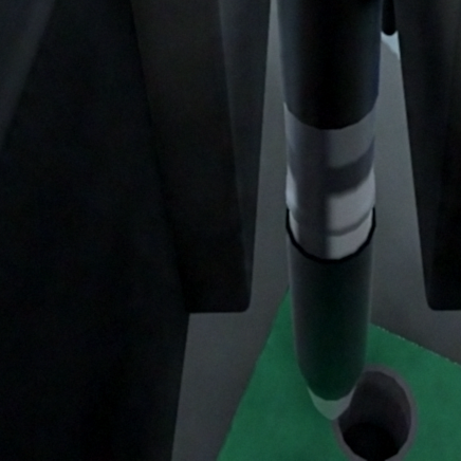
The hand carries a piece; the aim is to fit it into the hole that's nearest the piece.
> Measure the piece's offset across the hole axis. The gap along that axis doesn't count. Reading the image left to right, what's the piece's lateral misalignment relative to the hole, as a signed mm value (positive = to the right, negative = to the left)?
-6.8 mm
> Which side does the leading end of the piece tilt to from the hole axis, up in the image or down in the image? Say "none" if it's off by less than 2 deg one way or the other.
Down
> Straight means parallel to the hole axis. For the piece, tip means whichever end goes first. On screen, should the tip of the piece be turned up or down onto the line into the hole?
up
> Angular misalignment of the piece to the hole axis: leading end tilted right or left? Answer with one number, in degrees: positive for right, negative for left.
1
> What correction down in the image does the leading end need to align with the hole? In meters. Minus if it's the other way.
-0.0004
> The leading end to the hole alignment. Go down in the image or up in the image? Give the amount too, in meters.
Up, 0.0004 m
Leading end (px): (331, 410)
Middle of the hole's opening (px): (374, 414)
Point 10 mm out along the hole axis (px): (377, 396)
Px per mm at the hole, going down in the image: 7.8
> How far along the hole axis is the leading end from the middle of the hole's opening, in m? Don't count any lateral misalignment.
Hard to tell when looking along the axis: roughly 0.0000 to 0.0090 m. A side view would settle it.
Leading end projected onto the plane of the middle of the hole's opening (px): (331, 418)
